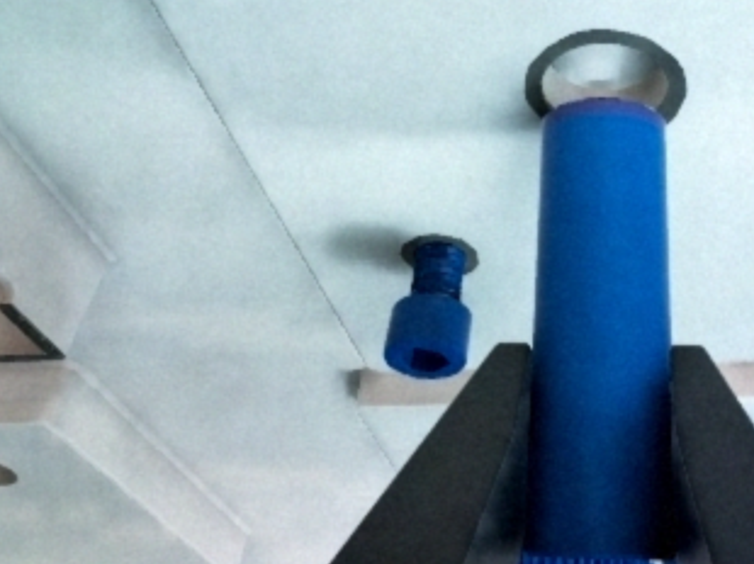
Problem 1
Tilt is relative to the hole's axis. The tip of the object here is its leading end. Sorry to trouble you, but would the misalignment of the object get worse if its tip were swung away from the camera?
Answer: No
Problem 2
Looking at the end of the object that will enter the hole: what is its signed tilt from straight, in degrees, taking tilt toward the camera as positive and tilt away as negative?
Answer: 18°
